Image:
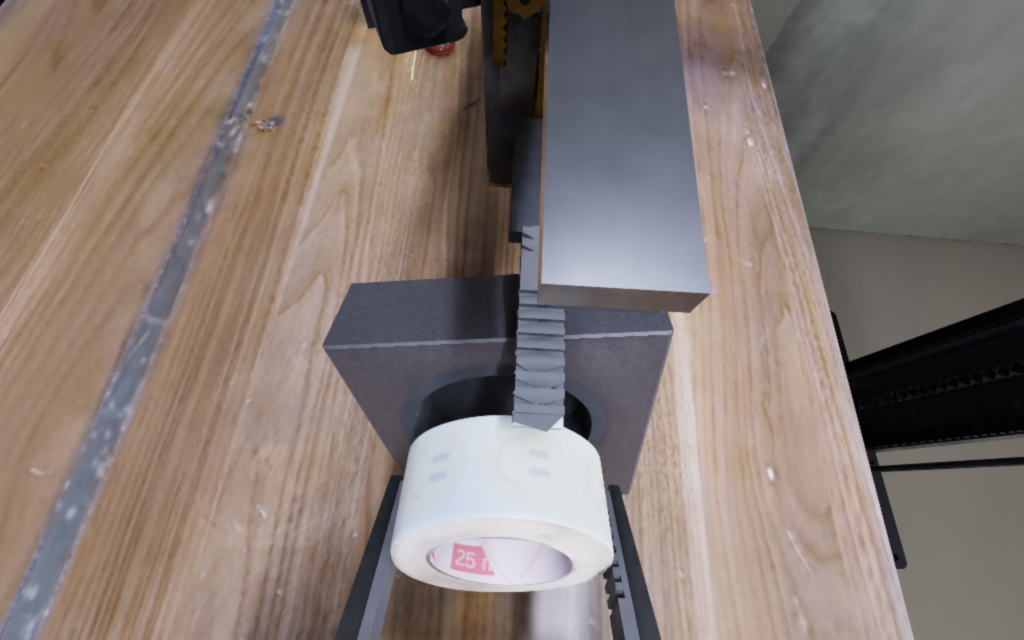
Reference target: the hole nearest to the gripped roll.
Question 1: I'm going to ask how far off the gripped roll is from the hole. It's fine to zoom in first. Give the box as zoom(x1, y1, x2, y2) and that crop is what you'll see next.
zoom(380, 330, 690, 640)
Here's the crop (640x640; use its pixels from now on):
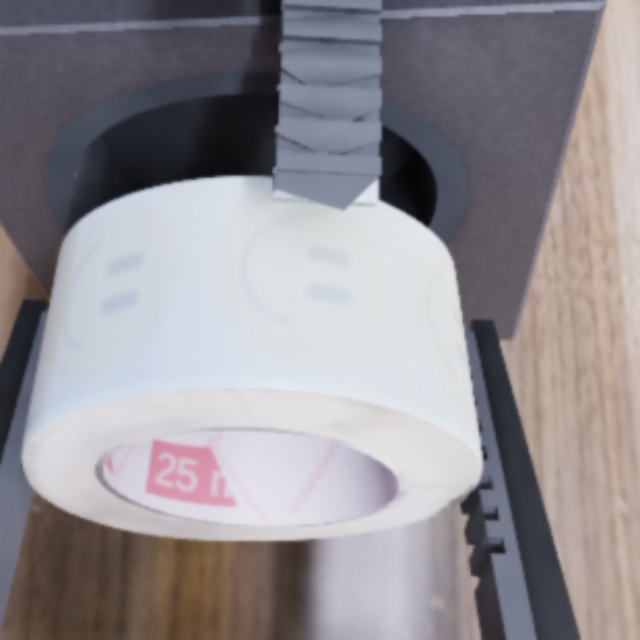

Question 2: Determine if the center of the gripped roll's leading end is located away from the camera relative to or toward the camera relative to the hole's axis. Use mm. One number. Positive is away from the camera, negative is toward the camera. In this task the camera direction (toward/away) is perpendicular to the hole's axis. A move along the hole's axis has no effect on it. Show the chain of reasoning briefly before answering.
Leading end at (253, 282), hole at (252, 205)
Gap along the axis ≈ 16.3 mm
Pushed straight in, it lands at (257, 196)
Its miss has a component of 9.0 px toward the camera
Scale that way ≈ 2.85 px/mm
Offset = 9.0 / 2.85 = 3.2 mm
Answer: -3.2

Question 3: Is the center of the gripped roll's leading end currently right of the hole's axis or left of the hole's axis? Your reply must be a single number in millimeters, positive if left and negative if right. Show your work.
Leading end at (253, 282), hole at (252, 205)
Gap along the axis ≈ 16.3 mm
Pushed straight in, it lands at (257, 196)
Its miss has a component of 3.8 px right
Scale that way ≈ 5.44 px/mm
Offset = 3.8 / 5.44 = 0.7 mm
Answer: -0.7

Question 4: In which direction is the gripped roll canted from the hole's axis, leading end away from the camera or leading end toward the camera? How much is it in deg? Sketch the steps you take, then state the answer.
Leading end at (253, 282)
30 mm back along its center line: (245, 482)
If it were straight, that would be at (245, 482)
The difference has a component of 0.5 px toward the camera
At about 2.01 px/mm, that's 0.5 / 2.01 = 0.2 mm
Its rear end leans asin(0.2 / 30) = 0° that way
Answer: 0°

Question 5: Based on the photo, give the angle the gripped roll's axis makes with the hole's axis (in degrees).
1
